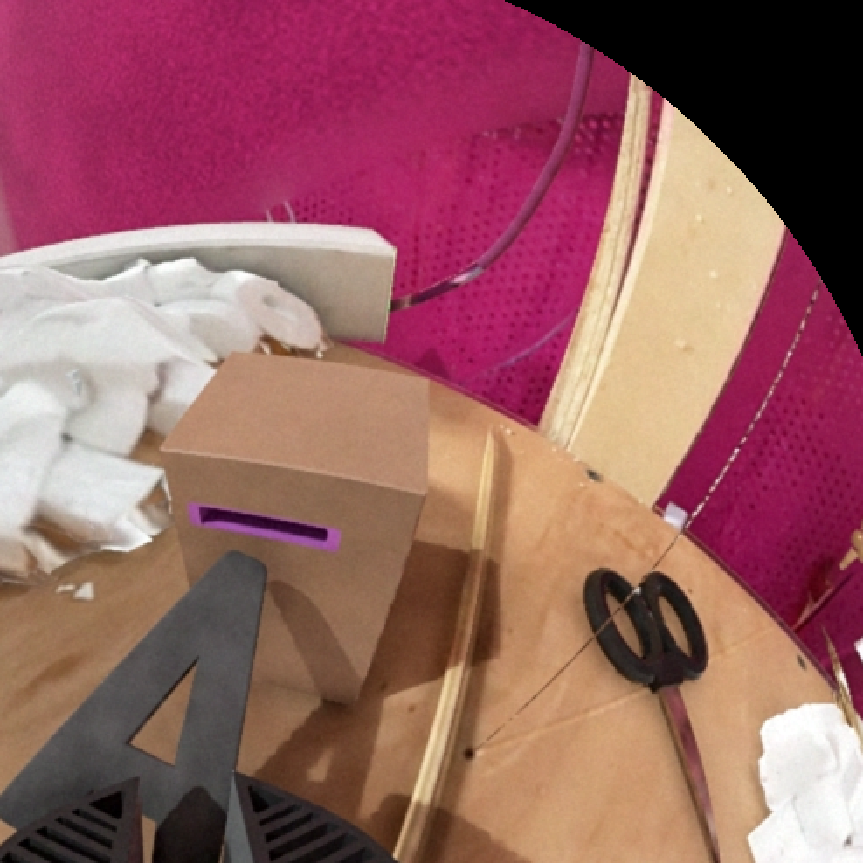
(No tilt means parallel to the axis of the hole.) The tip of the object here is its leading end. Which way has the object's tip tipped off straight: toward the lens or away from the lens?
Toward the lens, by 13.6°.

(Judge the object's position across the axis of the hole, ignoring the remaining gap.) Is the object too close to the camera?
No.

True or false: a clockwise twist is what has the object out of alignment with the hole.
True

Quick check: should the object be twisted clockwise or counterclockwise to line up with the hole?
counterclockwise

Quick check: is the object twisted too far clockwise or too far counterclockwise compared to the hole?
clockwise

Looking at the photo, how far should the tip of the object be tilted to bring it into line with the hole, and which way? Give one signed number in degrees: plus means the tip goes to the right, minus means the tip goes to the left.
-4.8°

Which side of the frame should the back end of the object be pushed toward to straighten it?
Right

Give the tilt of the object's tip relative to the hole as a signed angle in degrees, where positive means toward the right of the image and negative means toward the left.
+4.8°
